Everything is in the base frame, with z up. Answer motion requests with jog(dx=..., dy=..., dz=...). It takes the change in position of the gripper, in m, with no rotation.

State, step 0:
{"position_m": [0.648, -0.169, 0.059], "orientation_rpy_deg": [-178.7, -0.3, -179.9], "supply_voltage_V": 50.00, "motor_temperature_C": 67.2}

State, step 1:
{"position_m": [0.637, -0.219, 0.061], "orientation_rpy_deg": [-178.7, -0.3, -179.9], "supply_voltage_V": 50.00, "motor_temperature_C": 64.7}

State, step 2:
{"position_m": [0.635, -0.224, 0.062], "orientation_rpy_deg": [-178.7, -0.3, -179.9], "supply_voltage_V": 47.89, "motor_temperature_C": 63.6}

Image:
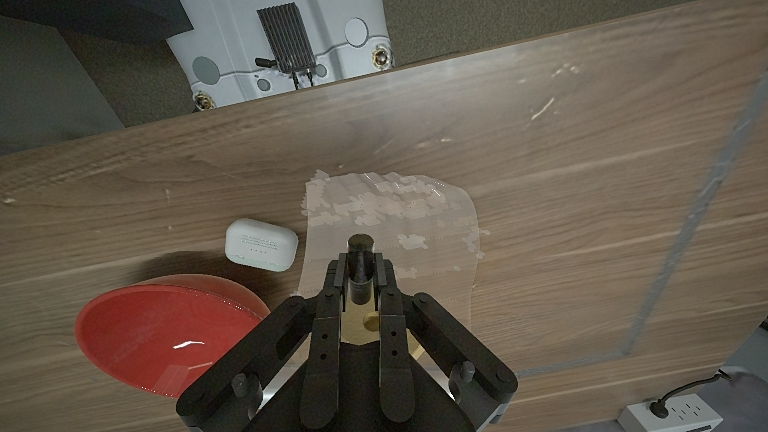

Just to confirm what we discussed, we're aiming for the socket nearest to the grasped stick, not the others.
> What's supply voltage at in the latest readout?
47.89 V
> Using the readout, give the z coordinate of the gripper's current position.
0.062
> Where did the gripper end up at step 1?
[0.637, -0.219, 0.061]
